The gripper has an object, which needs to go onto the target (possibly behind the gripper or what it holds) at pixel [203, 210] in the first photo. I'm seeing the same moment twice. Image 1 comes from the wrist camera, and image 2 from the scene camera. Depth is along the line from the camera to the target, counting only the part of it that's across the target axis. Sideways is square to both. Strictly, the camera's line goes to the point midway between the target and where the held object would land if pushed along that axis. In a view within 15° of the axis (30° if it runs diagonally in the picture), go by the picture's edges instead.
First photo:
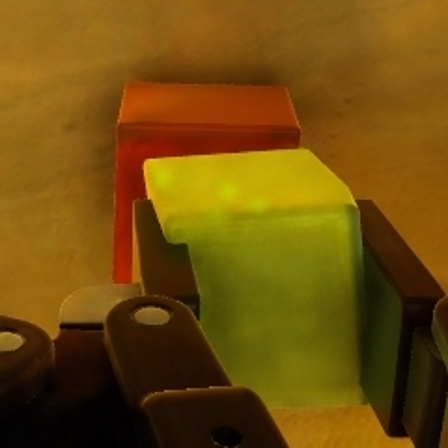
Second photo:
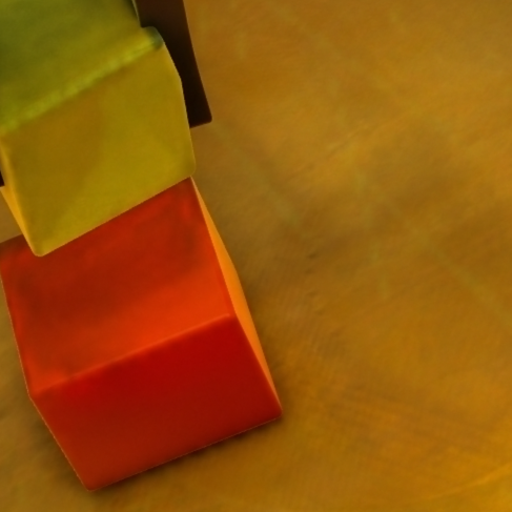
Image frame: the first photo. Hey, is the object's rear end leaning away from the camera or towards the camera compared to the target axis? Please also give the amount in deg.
Towards, 1°

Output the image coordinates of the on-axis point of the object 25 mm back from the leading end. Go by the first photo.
[247, 304]

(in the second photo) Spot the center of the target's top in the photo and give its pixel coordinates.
[109, 277]

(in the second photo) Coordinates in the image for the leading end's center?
[83, 156]

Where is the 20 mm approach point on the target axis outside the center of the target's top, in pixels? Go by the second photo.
[71, 200]

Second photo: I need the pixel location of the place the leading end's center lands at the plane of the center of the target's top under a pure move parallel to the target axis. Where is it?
[127, 246]

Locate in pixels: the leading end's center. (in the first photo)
[235, 236]

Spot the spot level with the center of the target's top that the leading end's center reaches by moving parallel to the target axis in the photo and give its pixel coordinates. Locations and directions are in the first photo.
[226, 186]

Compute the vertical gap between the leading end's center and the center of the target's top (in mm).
23.0 mm

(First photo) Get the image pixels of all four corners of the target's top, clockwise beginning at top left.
[113, 122], [303, 127], [288, 294], [111, 286]

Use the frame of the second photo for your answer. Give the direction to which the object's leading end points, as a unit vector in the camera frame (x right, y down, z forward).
[0.27, 0.63, 0.73]

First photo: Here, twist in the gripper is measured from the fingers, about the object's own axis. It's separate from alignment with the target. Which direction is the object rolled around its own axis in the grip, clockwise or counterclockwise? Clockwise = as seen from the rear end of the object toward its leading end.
Counterclockwise

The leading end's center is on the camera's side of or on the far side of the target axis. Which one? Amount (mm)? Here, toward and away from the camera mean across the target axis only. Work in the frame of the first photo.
Camera's side, 4.6 mm

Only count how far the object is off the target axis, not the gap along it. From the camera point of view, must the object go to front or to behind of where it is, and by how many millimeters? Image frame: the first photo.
To behind, 4.6 mm

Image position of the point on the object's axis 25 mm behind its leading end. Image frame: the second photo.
[31, 48]

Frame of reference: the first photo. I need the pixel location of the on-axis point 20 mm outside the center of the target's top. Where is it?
[208, 255]

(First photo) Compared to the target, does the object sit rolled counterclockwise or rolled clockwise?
Counterclockwise
